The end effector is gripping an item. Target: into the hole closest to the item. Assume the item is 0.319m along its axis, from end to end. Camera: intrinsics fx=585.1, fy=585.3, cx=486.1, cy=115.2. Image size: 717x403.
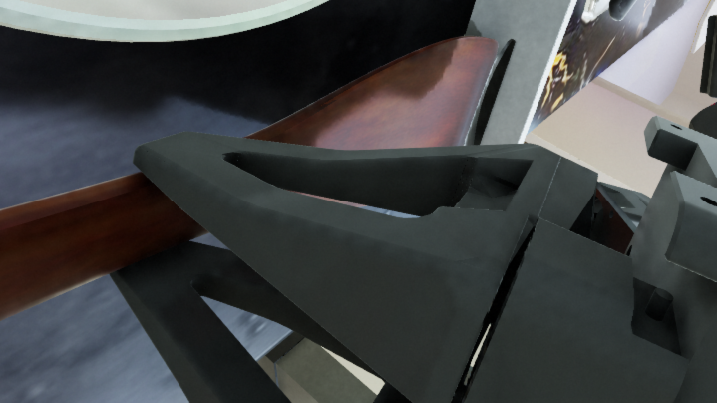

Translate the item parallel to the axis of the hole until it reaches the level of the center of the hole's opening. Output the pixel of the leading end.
[476, 107]

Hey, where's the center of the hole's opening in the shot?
[481, 110]

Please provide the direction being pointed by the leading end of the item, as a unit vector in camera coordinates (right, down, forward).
[0.33, -0.14, 0.93]

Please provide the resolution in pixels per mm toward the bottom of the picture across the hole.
2.0

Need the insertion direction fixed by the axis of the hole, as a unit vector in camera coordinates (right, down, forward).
[0.24, -0.29, 0.93]

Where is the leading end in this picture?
[475, 107]

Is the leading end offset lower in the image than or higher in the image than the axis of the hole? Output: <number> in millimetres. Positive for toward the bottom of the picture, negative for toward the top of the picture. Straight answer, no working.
-1.4

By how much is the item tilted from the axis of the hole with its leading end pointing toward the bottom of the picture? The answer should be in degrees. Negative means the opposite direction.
9

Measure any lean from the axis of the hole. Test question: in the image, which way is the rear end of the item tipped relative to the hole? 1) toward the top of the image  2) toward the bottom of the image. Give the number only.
1

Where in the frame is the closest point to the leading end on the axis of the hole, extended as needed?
[481, 110]

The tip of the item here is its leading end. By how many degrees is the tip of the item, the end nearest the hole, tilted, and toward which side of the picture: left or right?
6° to the right

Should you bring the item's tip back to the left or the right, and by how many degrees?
The left, 6°
